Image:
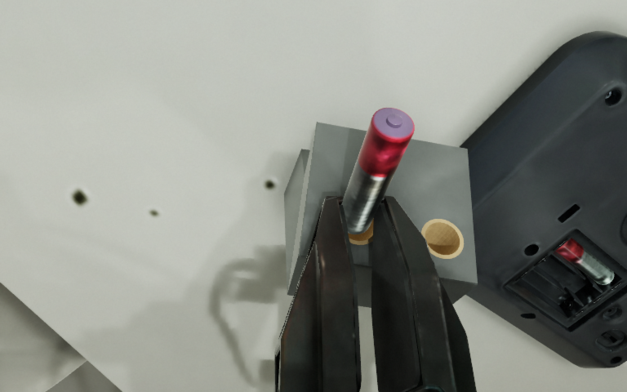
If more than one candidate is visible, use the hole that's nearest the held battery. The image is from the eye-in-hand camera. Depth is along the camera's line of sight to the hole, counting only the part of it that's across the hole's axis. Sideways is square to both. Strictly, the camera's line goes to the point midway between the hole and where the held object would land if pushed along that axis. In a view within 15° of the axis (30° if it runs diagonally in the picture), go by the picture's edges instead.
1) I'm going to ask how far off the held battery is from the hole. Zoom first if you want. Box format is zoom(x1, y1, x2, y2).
zoom(270, 140, 430, 300)
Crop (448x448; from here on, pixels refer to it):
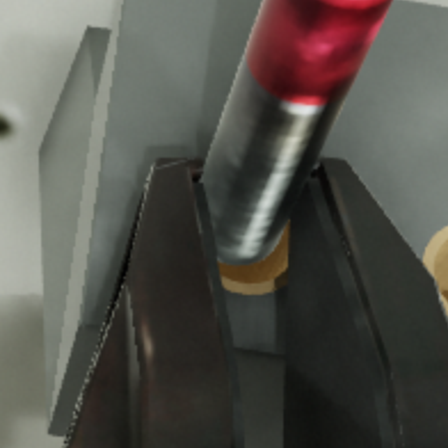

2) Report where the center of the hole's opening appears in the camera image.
(245, 237)

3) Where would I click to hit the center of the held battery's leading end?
(232, 228)

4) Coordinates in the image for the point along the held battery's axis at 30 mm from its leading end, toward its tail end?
(304, 53)

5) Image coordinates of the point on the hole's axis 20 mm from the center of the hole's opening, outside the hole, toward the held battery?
(290, 145)

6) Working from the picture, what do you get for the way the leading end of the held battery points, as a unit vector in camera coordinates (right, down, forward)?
[-0.15, 0.57, 0.81]

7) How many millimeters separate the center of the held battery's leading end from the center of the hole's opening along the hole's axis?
3.4 mm

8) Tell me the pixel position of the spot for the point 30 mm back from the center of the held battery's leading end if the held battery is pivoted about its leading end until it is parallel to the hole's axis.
(303, 74)

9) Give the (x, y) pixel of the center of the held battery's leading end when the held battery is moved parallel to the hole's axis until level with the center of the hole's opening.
(225, 242)

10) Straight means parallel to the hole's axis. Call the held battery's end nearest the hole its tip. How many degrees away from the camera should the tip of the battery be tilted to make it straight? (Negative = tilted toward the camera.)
4.4°

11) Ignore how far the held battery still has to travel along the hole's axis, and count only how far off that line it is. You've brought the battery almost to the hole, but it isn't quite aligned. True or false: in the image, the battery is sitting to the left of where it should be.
True

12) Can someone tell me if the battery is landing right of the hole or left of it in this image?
It's landing left of it.

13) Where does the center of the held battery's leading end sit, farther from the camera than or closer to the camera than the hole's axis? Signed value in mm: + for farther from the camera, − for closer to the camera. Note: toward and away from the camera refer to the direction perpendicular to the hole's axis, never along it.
-1.7

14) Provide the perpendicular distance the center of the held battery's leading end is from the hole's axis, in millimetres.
2.4 mm

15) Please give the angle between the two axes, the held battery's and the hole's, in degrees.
4.6°
